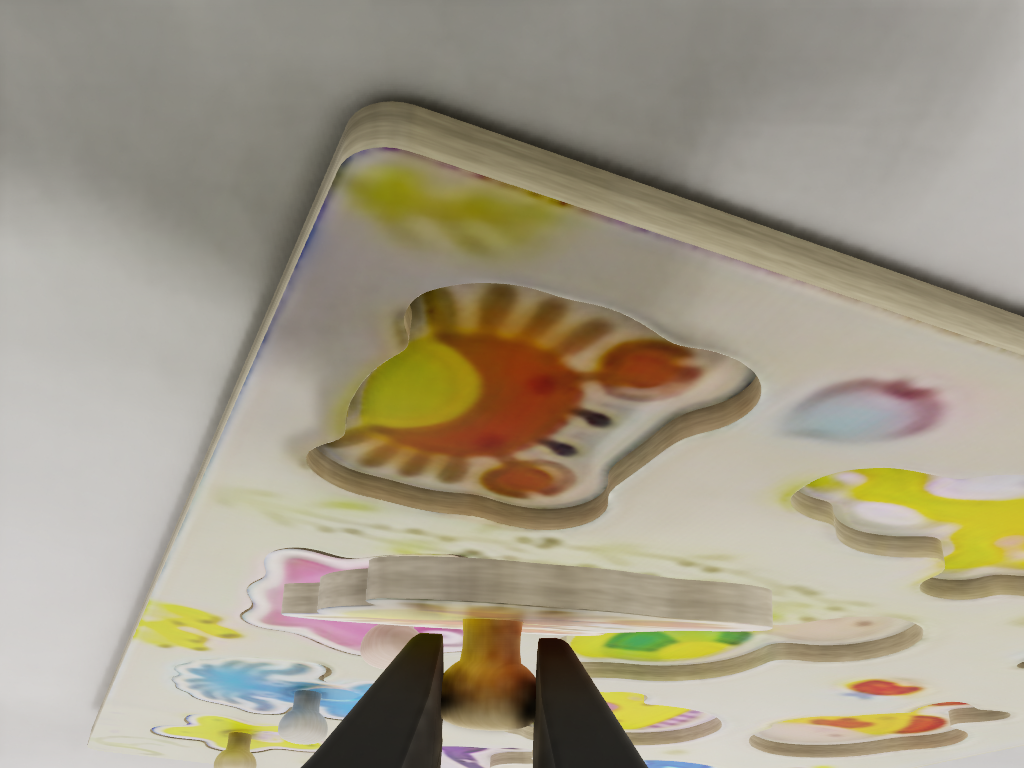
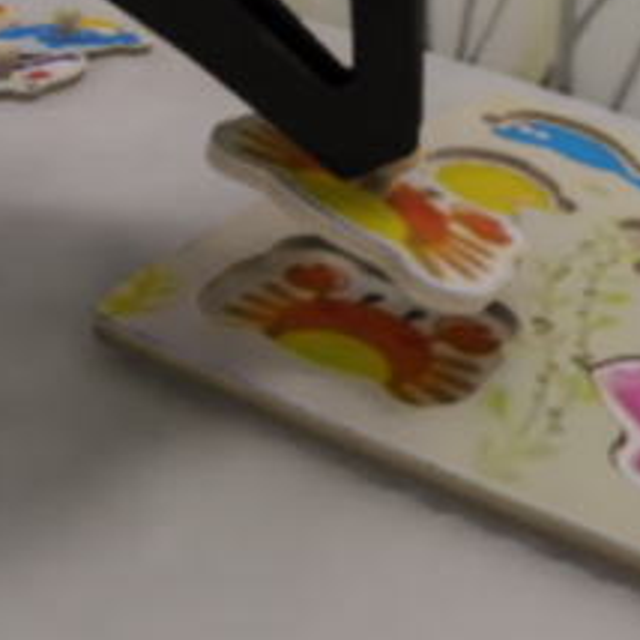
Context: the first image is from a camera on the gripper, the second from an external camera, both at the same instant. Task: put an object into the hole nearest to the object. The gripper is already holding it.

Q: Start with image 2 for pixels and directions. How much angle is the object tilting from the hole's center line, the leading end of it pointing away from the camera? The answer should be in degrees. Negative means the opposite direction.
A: 0
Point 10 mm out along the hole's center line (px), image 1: [513, 504]
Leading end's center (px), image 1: [505, 588]

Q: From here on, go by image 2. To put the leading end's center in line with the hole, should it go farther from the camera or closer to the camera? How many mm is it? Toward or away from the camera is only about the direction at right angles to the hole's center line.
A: 0.3 mm farther

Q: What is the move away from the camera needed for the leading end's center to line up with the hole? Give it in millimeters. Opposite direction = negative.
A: 0.3
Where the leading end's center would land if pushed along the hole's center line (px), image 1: [515, 426]
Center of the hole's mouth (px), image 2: [362, 306]
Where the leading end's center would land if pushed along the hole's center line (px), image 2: [353, 306]

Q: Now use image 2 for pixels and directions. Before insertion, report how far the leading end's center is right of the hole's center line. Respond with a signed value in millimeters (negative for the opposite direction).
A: -1.8

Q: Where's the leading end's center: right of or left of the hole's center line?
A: Left

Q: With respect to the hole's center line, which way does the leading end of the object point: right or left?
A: Left

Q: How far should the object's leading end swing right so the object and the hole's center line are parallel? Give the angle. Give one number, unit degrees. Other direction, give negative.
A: 15
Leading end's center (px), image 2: [370, 205]
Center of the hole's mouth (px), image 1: [518, 433]
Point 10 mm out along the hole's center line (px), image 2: [370, 261]
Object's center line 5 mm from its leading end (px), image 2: [382, 181]
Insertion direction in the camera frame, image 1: [0.06, -0.86, 0.51]
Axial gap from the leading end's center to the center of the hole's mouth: 21.4 mm
